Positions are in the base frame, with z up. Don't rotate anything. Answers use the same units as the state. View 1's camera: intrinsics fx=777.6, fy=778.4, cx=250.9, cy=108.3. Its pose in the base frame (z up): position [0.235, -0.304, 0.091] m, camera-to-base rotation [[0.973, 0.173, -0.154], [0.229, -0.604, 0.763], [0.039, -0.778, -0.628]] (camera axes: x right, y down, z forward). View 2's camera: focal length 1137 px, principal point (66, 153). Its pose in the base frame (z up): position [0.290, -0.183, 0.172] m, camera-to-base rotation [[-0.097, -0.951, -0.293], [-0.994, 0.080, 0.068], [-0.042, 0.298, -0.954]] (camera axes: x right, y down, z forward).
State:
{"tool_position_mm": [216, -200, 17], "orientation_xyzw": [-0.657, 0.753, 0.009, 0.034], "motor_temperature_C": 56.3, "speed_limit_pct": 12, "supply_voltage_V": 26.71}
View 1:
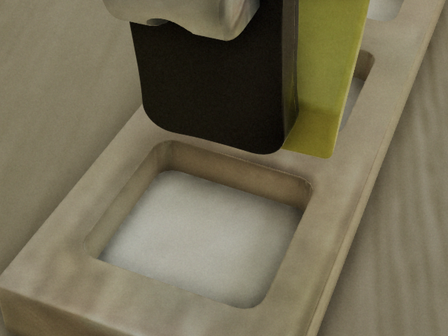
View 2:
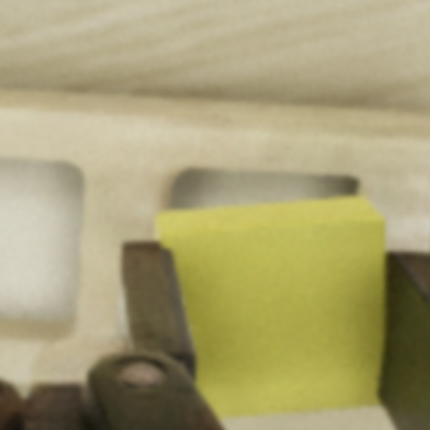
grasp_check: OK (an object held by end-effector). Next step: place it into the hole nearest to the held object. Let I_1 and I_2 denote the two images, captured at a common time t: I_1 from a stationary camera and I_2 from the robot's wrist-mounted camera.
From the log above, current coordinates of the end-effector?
[216, -200, 17]
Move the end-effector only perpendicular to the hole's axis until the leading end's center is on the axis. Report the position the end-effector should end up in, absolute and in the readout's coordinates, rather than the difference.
[207, -203, 17]
